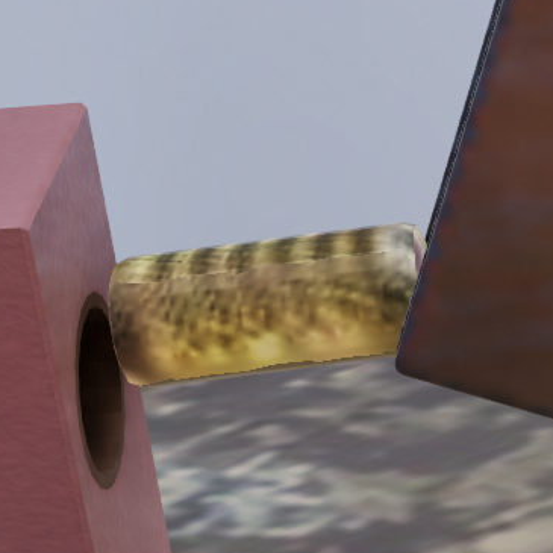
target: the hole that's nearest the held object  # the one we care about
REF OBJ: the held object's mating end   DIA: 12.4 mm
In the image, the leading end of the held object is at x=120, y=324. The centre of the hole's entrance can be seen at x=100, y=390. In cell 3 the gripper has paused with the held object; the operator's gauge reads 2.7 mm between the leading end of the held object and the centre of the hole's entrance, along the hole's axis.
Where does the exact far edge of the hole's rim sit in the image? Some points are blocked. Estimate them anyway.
x=121, y=388
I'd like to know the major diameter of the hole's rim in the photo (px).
170 px
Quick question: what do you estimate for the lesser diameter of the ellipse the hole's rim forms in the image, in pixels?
42 px
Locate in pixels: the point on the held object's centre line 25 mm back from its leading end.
x=381, y=291
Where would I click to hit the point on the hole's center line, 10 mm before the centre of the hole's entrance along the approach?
x=204, y=384
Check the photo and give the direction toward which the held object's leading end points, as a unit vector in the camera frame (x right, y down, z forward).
[-0.98, 0.13, 0.12]
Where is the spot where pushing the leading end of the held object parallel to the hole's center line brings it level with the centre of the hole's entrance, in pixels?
x=92, y=326
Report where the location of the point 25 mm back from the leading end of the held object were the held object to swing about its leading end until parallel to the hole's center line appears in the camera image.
x=383, y=308
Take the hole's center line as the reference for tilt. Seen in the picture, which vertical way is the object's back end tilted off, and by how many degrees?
Up, 3.6°
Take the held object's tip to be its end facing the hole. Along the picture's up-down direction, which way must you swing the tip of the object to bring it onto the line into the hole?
Upward
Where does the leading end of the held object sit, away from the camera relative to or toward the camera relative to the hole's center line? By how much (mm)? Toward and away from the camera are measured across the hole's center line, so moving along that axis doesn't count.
Toward, 1.9 mm
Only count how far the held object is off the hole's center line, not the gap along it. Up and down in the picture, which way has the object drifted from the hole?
Up
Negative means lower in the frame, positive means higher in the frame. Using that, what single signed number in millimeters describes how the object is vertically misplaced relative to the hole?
+6.1 mm
